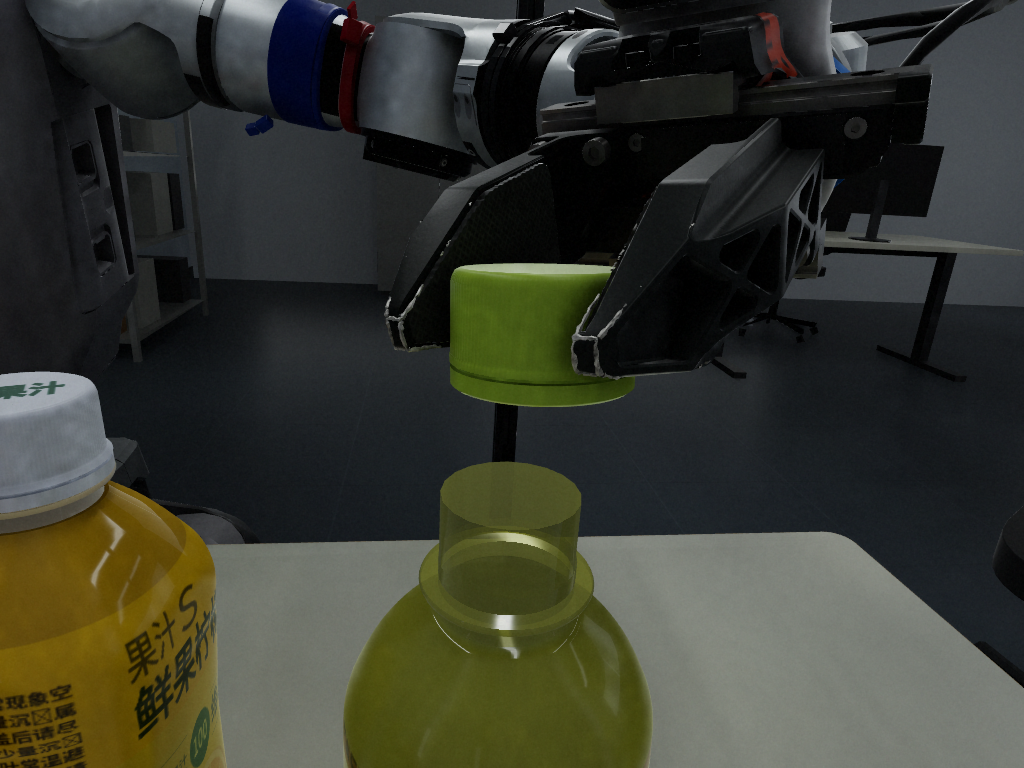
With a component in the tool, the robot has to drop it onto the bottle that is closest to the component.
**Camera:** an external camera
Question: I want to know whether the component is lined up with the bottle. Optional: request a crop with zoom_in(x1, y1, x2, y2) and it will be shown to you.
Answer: zoom_in(360, 170, 800, 610)
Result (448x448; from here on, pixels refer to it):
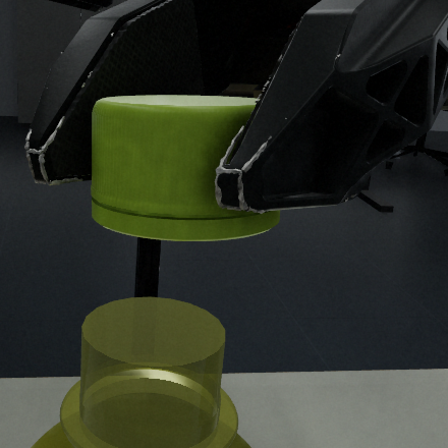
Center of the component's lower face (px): (185, 216)
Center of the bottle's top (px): (153, 327)
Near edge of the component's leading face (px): (184, 242)
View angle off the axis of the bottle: 62°
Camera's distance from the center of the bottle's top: 11.0 cm
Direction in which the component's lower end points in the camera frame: [-0.01, 0.97, 0.24]
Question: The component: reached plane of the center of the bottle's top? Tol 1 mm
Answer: No
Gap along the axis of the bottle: 20.2 mm
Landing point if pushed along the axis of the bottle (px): (176, 330)
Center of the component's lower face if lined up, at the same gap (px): (161, 214)
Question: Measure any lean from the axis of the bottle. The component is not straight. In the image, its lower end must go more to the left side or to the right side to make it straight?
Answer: left
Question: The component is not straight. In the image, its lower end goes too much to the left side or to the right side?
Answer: right
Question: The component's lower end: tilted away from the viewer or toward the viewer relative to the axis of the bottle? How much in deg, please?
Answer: Toward, 5°
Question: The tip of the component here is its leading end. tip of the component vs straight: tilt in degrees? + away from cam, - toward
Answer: -5°
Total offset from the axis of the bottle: 3.8 mm
